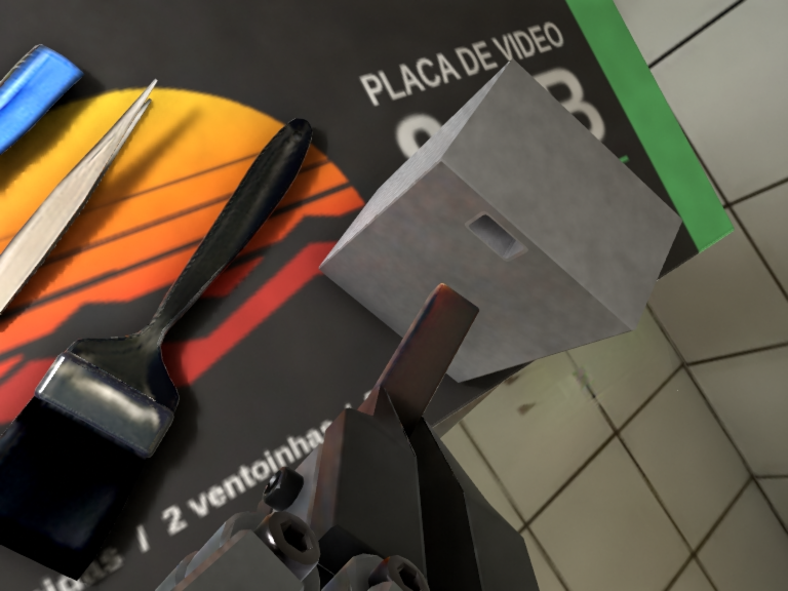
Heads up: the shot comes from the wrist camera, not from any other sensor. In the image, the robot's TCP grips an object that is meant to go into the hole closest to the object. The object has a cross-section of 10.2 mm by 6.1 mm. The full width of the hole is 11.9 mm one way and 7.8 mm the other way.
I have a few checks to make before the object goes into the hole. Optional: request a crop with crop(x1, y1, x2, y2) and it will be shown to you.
crop(320, 120, 630, 430)
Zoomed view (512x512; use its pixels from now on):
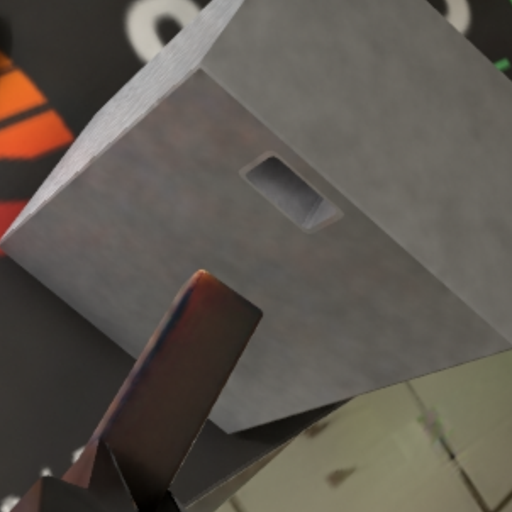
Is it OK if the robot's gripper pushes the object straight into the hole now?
No. Turn the object 7 degrees clockwise, as seen from its back end. Then slide it straight in.
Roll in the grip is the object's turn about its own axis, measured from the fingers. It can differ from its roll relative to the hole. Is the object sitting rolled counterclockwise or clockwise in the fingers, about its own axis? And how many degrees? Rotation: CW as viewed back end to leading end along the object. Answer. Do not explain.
counterclockwise, 8 degrees
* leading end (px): (225, 296)
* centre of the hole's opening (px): (290, 193)
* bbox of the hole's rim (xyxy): [242, 154, 339, 230]
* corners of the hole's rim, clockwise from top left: (242, 175), (273, 154), (339, 212), (306, 230)
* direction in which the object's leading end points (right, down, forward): [0.47, -0.75, 0.47]
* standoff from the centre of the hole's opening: 18.8 mm
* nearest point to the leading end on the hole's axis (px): (227, 296)
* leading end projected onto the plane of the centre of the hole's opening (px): (287, 193)
